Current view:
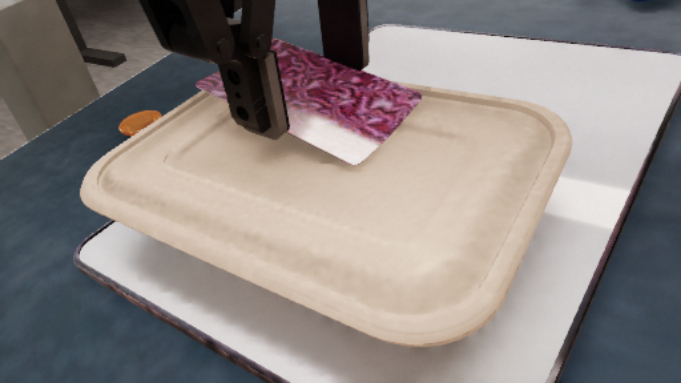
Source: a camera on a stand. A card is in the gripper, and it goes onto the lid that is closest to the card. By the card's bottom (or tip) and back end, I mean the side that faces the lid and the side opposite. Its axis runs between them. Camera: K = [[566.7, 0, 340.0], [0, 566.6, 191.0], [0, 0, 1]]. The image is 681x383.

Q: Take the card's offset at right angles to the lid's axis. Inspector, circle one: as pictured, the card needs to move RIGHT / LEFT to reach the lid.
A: Left

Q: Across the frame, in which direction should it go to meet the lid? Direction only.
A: left

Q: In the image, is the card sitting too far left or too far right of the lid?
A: Right

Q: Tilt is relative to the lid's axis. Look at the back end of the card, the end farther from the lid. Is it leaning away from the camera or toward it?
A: Toward it

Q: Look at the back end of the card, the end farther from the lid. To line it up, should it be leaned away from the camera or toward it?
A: Away

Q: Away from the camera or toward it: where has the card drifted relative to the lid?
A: Away from it

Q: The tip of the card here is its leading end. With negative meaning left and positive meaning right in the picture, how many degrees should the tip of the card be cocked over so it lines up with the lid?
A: 11°

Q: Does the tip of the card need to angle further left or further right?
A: Further right
